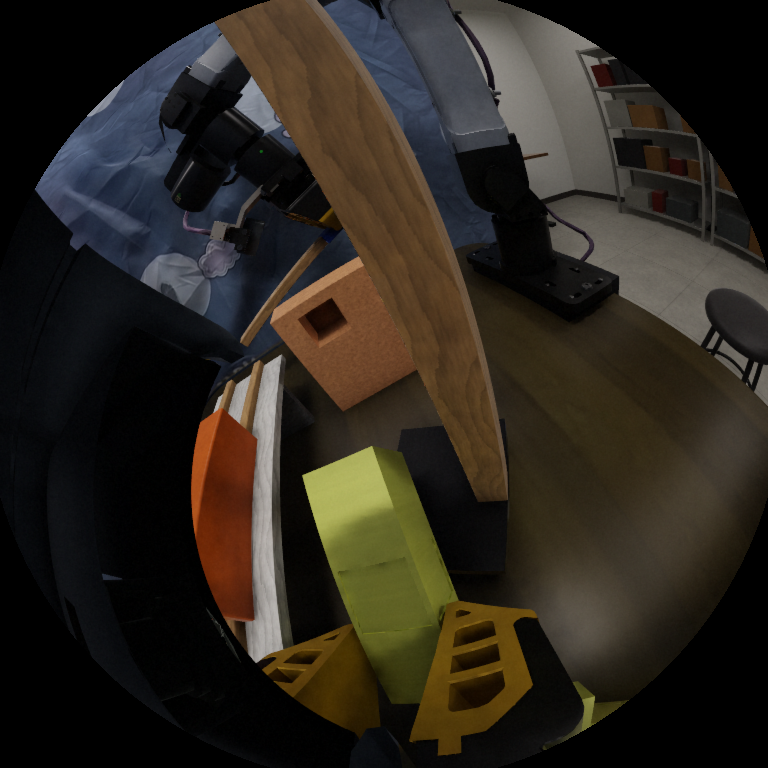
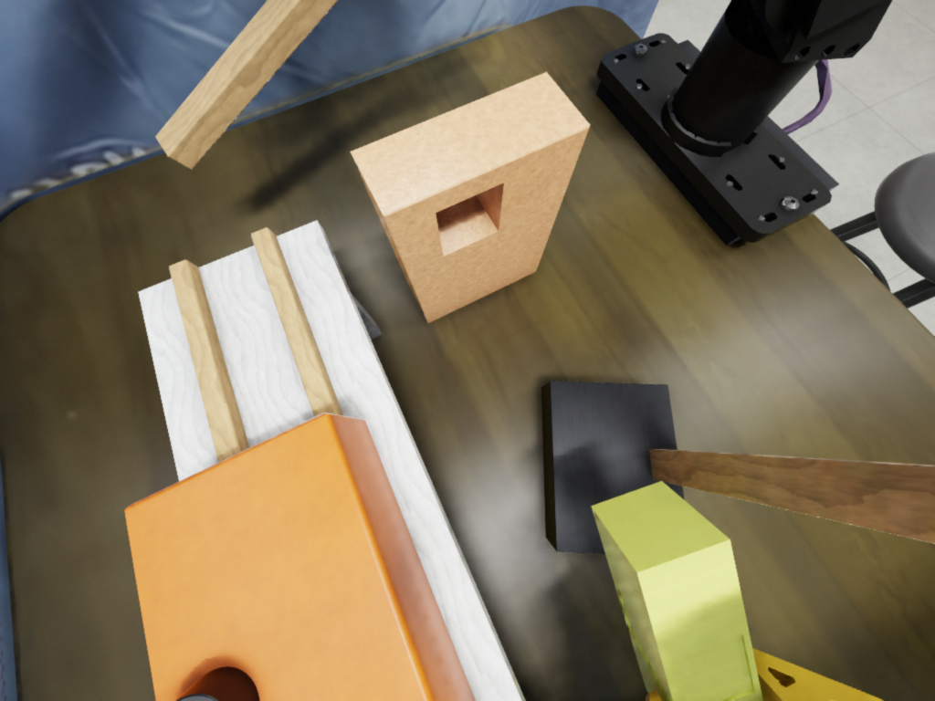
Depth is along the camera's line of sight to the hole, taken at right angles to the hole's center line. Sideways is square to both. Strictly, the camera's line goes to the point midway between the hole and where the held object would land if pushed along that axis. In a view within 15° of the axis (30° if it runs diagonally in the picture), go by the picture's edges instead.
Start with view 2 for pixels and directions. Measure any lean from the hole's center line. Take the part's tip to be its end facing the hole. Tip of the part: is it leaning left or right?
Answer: Right.
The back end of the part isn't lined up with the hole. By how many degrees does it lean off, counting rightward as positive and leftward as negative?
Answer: -14°
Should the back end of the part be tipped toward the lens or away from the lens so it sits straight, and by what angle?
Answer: Toward the lens, 23°
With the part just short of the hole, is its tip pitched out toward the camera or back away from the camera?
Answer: Out toward the camera
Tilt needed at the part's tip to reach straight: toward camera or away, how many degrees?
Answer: Away, 23°
